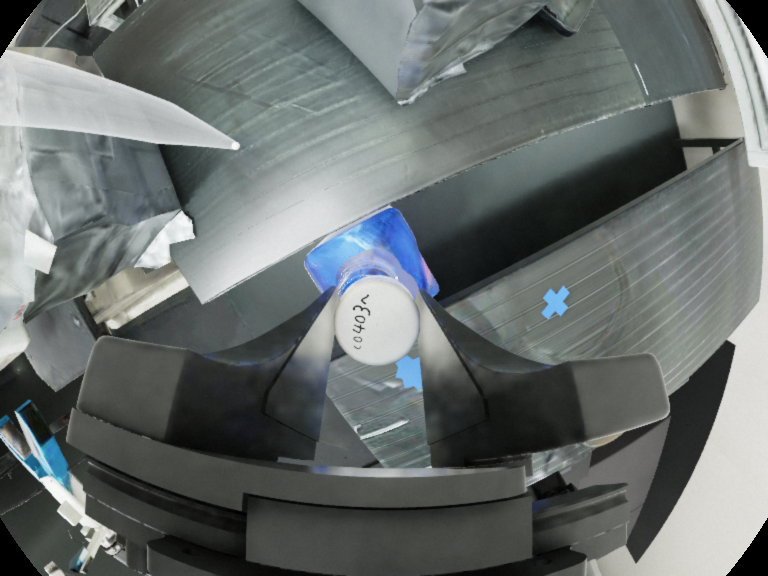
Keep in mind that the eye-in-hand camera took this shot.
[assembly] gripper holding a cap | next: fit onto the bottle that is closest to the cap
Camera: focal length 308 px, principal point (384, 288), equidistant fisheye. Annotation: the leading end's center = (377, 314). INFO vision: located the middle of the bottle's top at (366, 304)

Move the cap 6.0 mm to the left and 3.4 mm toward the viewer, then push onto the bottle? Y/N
No. Tilt the cap's tail end 13° away from the viewer, pivoting on its leading end. Then make that move, and push it straight on.
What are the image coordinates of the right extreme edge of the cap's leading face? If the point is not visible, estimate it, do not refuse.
(416, 315)
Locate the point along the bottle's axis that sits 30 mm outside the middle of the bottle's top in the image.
(364, 328)
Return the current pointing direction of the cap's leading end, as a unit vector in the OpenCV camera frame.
[-0.02, -0.09, 1.00]
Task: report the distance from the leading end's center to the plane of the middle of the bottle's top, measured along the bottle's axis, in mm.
5.6 mm
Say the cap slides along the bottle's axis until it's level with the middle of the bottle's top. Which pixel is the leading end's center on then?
(377, 310)
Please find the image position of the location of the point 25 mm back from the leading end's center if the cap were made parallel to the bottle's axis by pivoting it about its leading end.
(377, 336)
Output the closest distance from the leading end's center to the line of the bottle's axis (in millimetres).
6.9 mm
